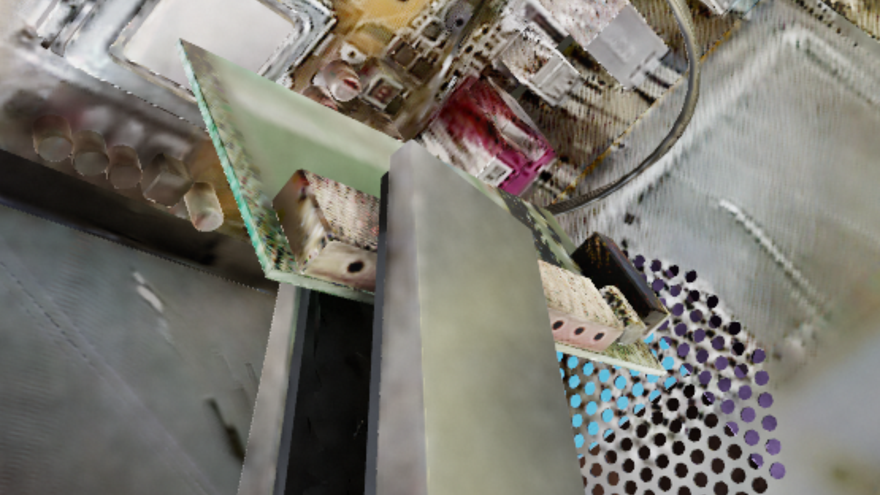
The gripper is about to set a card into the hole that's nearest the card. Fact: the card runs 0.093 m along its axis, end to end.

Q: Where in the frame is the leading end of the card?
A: (614, 275)

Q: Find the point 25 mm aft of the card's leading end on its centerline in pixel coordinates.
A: (546, 248)

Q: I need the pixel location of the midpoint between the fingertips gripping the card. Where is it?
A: (411, 240)

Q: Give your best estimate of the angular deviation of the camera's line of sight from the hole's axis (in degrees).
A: 27

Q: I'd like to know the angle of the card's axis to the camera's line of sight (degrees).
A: 33

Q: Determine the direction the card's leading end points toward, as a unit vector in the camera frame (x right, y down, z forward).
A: [0.62, 0.25, 0.75]

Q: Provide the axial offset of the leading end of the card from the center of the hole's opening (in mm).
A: 66.3

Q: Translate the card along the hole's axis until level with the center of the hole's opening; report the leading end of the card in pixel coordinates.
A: (729, 343)

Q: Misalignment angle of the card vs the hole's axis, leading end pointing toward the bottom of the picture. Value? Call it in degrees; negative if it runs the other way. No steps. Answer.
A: -3

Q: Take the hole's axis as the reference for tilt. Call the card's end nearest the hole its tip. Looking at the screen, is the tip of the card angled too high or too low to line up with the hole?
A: Too high

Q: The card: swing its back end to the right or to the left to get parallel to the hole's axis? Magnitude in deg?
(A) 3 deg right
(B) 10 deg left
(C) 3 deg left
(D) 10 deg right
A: A

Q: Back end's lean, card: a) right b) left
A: b

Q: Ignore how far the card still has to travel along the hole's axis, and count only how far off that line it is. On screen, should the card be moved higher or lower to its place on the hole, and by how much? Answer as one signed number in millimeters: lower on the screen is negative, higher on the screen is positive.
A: +14.3 mm

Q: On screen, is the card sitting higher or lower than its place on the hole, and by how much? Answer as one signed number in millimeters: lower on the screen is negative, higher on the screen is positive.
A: -14.3 mm
